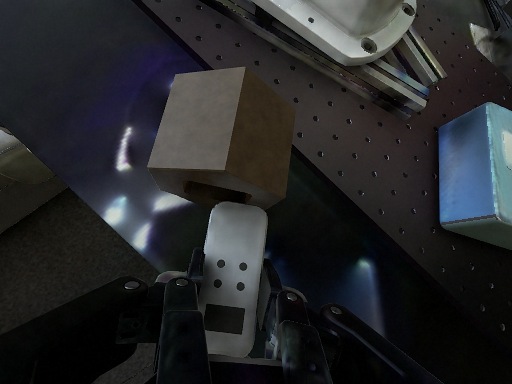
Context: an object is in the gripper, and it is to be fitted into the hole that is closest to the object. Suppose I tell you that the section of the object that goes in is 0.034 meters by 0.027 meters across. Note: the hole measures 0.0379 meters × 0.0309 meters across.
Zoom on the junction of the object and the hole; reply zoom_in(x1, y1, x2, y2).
zoom_in(100, 70, 400, 370)
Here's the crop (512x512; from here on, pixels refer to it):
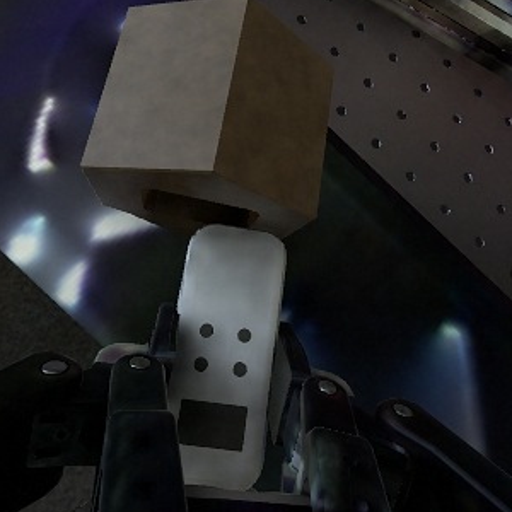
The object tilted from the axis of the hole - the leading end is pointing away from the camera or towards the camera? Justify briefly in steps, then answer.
If it were straight, the object would be seen about 78° from end-on
It's seen about 76° from end-on
Its back end leans 78 - 76 = 2° towards the camera, so its leading end points away from the camera
So: away
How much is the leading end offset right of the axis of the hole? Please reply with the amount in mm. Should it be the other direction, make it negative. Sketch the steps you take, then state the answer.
Leading end at (240, 234), hole at (198, 211)
Gap along the axis ≈ 2.0 mm
Pushed straight in, it lands at (241, 228)
Its miss has a component of 45.0 px right
Scale that way ≈ 2.81 px/mm
Offset = 45.0 / 2.81 = 16.0 mm
So: +16.0
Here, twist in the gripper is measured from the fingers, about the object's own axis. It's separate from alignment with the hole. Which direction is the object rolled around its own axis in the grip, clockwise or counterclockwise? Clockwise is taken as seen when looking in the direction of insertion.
counterclockwise
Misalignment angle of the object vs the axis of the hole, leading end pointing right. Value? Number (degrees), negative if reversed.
-1
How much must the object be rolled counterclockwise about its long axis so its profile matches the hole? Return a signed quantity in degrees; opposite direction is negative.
-9
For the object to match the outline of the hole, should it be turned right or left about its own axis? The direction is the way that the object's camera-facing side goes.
right
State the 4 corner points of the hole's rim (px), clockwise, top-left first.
(139, 185), (263, 212), (244, 231), (144, 210)
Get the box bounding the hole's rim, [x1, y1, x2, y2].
[139, 185, 263, 231]
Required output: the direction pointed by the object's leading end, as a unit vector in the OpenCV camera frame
[0.13, -0.94, 0.31]
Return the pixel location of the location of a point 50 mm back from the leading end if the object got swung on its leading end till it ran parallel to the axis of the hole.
(215, 376)
